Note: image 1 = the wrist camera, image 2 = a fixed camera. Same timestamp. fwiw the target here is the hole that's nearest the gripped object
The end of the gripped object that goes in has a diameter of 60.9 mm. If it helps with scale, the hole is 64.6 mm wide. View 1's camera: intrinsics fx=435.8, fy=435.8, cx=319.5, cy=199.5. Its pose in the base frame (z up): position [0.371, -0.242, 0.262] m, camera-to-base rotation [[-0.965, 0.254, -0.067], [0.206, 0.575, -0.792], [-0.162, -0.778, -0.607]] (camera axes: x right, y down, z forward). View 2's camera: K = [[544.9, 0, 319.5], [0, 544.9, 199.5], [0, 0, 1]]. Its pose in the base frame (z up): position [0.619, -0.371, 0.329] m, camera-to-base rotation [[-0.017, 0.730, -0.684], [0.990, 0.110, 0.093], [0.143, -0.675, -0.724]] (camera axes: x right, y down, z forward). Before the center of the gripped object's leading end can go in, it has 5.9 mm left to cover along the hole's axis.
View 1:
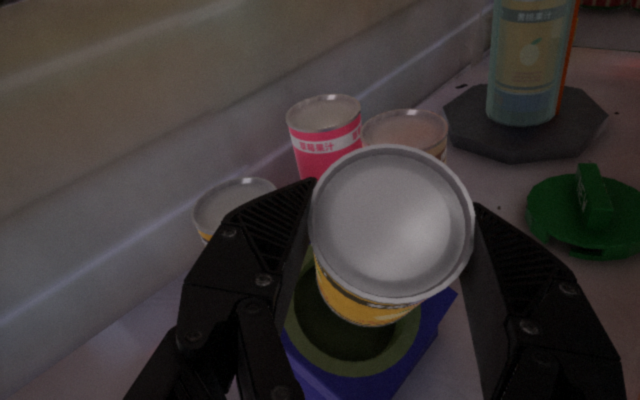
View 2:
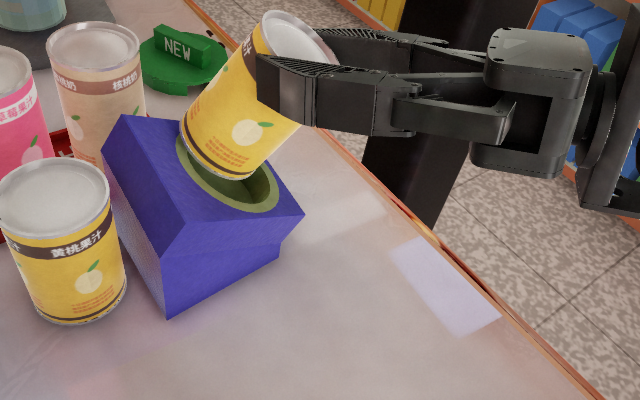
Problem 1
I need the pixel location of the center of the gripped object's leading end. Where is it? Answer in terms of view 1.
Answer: [369, 271]
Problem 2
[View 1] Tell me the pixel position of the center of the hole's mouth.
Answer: [351, 300]
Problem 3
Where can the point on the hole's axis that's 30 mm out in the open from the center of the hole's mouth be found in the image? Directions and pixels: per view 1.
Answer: [363, 285]
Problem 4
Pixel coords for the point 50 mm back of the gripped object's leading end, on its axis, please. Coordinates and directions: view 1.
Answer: [379, 248]
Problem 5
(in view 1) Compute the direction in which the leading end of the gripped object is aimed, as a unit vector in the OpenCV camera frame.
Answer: [0.02, 0.36, 0.93]
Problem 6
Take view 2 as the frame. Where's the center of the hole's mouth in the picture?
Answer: [230, 167]
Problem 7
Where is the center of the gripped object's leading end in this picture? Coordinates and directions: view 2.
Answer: [219, 142]
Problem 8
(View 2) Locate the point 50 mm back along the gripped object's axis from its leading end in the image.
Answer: [262, 96]
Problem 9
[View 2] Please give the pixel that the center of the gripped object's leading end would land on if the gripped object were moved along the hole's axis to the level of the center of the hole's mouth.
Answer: [215, 148]
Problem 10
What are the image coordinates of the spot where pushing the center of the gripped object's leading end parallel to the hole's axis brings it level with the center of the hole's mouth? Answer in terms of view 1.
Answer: [367, 274]
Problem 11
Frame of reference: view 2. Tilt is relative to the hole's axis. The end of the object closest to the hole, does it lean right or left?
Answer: It leans left.
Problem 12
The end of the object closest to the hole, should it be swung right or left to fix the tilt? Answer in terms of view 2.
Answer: It should be swung right.
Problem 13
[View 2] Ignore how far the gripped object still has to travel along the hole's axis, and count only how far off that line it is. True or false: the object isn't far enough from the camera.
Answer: False
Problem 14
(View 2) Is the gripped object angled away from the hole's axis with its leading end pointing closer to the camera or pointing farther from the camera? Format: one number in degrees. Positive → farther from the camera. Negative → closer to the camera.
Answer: 9
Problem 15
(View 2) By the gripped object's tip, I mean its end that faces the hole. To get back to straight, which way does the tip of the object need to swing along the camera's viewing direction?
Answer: Toward the camera
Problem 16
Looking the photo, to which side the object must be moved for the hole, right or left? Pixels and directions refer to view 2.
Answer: Right
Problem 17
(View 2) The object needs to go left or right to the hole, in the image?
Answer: Right
